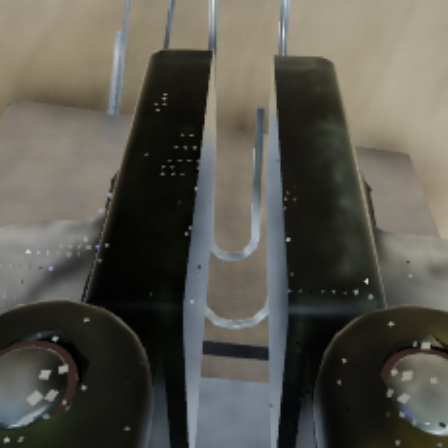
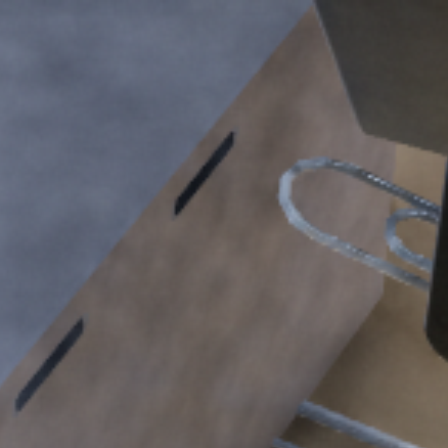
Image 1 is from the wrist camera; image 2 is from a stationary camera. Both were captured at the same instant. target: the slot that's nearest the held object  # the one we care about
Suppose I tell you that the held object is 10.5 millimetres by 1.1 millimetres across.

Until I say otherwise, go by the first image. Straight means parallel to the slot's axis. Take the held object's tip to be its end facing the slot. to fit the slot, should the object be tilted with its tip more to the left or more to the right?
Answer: left
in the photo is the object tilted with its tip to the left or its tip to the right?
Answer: right
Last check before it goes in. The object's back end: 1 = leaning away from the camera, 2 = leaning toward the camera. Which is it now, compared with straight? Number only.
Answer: 1
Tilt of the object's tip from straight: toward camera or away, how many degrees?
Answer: Toward, 12°
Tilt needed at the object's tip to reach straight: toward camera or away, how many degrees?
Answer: Away, 12°
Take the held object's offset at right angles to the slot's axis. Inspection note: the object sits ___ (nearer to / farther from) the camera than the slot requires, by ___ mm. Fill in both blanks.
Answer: Nearer to, 2.3 mm
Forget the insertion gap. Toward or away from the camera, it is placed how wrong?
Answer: Too much toward the camera
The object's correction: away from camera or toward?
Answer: Away from the camera.
